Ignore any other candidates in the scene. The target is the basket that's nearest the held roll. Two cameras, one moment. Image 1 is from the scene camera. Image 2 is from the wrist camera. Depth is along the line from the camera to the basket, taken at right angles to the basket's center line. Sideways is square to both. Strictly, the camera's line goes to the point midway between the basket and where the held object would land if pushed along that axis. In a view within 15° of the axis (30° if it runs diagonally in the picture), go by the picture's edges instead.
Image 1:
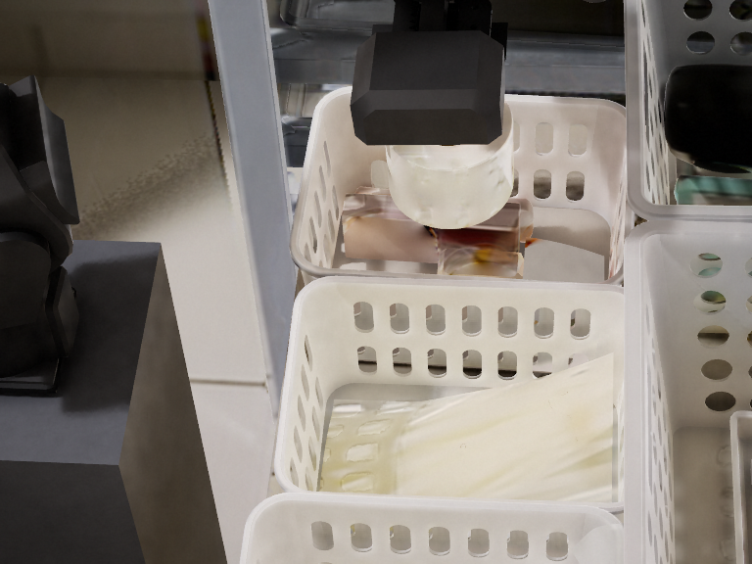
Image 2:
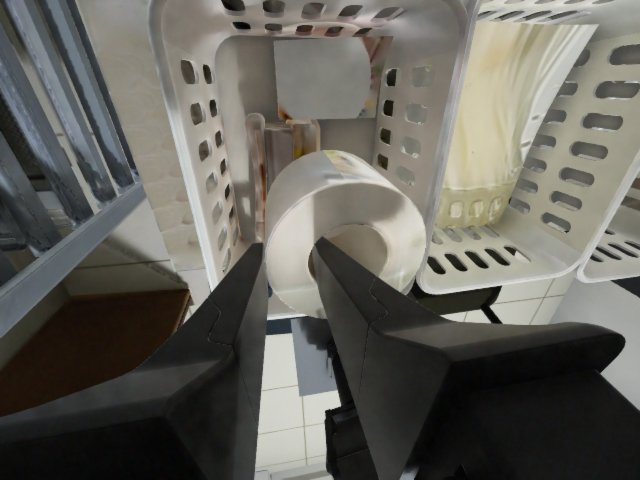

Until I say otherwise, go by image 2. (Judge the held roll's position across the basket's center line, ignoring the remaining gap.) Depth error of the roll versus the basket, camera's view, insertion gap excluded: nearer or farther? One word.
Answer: farther

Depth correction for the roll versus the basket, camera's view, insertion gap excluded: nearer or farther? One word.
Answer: nearer
